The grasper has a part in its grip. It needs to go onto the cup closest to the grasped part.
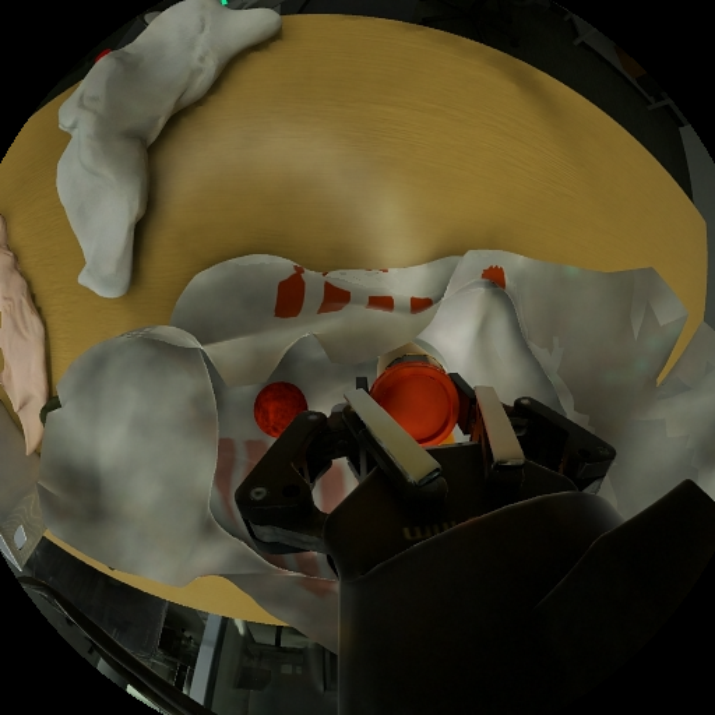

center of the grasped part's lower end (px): (413, 407)
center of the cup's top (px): (414, 387)
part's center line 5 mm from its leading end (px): (415, 409)
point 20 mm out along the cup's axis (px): (423, 400)
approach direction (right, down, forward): [-0.08, -0.27, 0.96]
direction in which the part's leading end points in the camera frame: [-0.04, -0.14, 0.99]
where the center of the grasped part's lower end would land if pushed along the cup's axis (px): (404, 391)
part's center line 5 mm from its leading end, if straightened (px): (415, 411)
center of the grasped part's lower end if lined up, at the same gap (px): (424, 402)
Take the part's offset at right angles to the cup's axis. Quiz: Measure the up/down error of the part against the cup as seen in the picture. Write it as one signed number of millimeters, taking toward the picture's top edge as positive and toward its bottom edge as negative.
-2.6 mm
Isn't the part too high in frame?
No
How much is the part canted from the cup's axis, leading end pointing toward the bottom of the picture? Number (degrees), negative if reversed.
7
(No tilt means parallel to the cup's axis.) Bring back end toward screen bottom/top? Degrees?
Toward screen bottom, 7°
